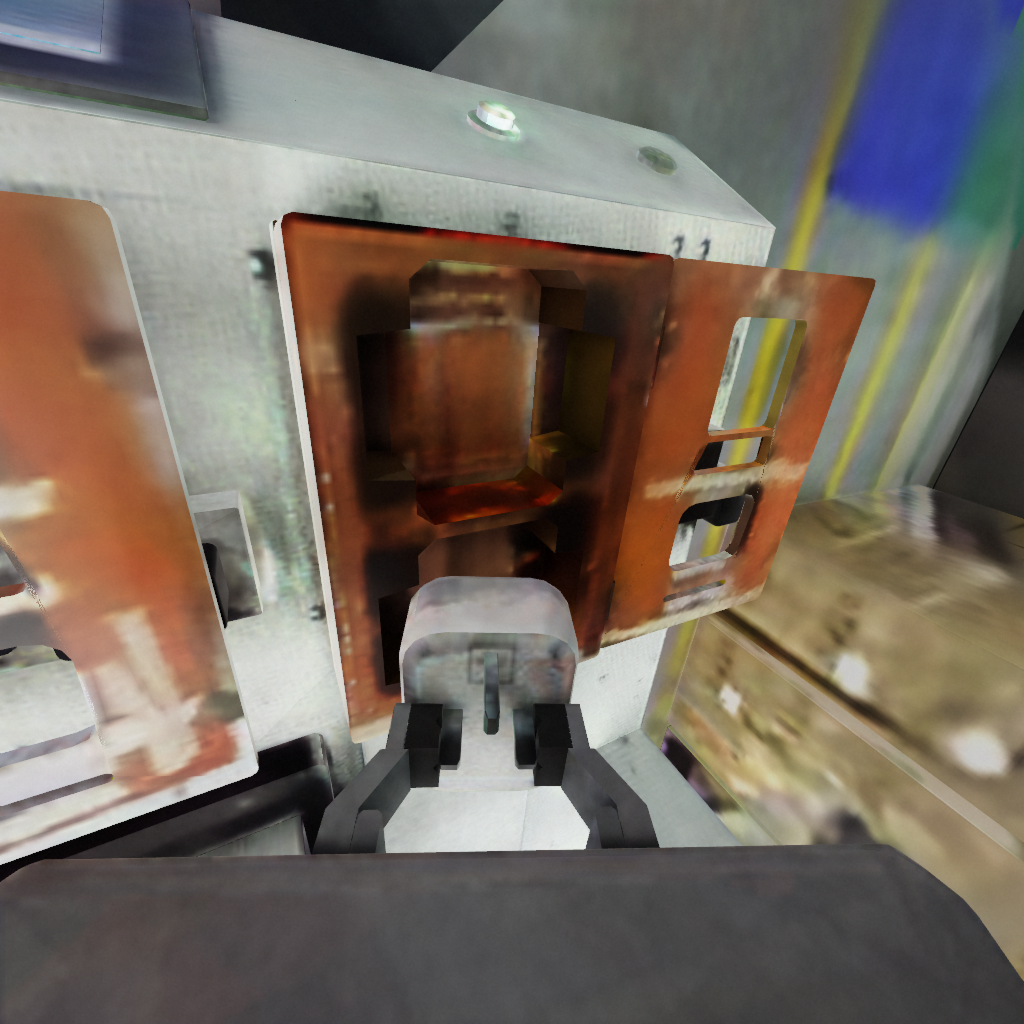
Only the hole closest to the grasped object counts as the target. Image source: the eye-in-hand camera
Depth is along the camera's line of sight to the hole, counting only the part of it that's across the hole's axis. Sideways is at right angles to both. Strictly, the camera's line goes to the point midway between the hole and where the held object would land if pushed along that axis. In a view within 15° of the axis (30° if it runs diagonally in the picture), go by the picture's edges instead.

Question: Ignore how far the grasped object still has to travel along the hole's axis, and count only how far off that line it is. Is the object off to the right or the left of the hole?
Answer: It's off to the left.
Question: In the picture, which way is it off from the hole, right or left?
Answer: left
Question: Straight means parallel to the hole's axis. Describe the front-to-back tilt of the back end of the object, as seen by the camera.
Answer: Leaning toward the camera
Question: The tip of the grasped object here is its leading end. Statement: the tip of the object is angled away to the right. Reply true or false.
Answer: true
